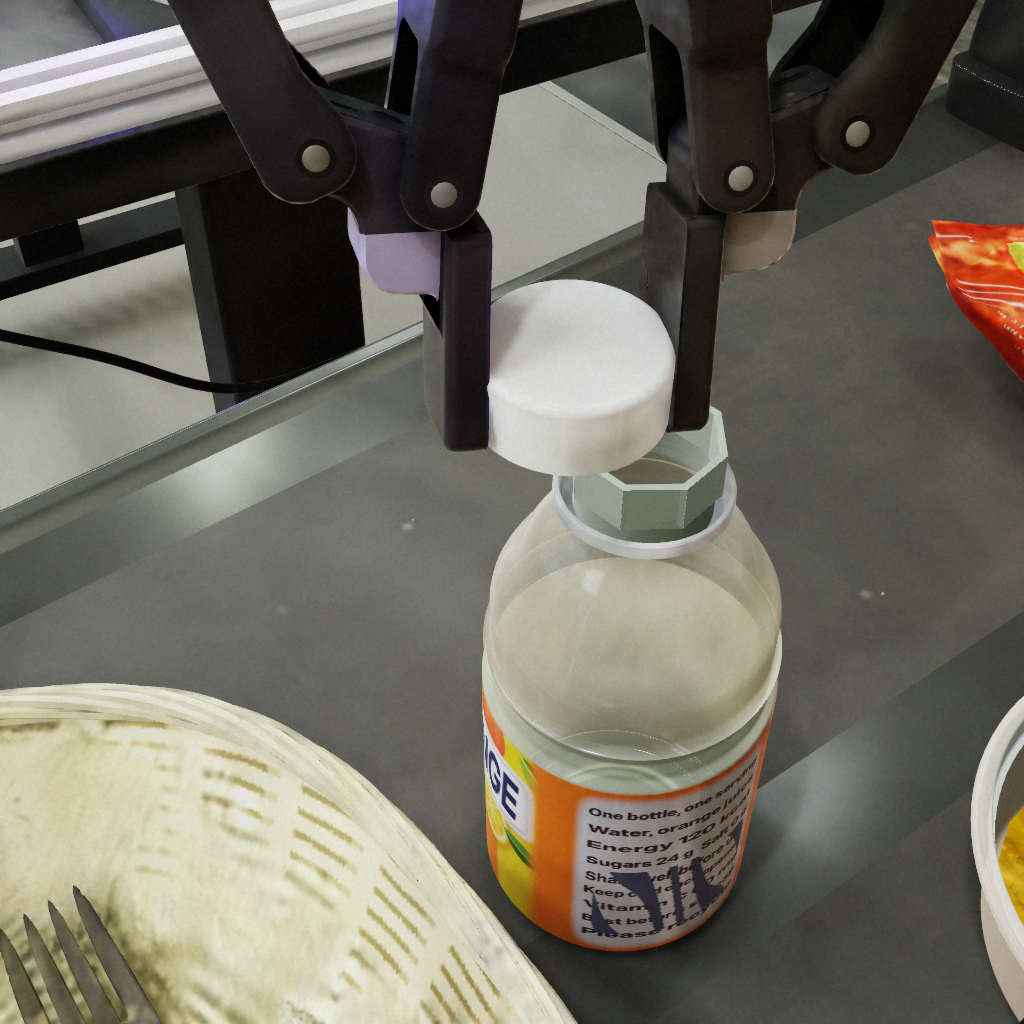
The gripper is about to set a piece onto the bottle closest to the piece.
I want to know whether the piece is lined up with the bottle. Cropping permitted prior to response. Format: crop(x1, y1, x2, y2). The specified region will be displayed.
crop(230, 160, 760, 690)
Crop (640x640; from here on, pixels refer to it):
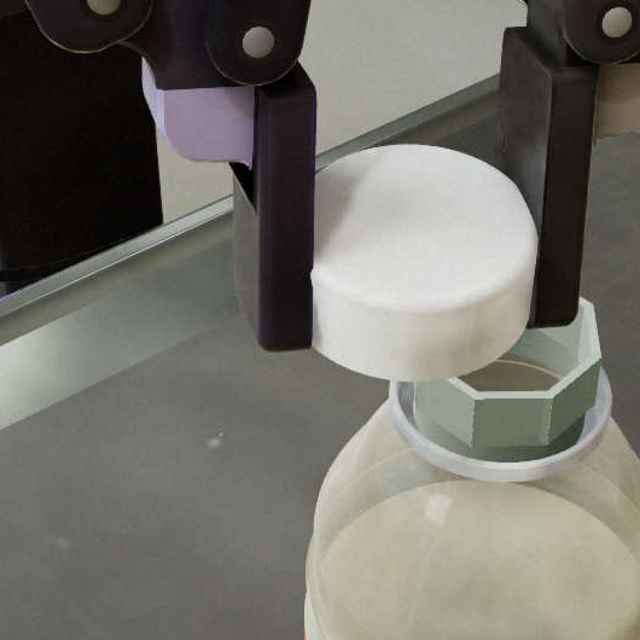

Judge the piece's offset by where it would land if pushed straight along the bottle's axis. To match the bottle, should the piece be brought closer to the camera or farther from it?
Farther

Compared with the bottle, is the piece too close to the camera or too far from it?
Too close

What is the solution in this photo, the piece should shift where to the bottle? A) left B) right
B
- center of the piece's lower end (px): (408, 295)
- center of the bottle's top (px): (507, 330)
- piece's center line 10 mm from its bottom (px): (412, 242)
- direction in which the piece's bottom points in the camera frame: [-0.02, 0.68, 0.74]
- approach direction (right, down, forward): [-0.01, 0.67, 0.74]
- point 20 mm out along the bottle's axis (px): (518, 228)
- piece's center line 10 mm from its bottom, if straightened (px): (411, 242)
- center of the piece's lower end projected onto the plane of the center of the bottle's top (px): (405, 358)
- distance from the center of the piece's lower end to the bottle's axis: 1.61 cm
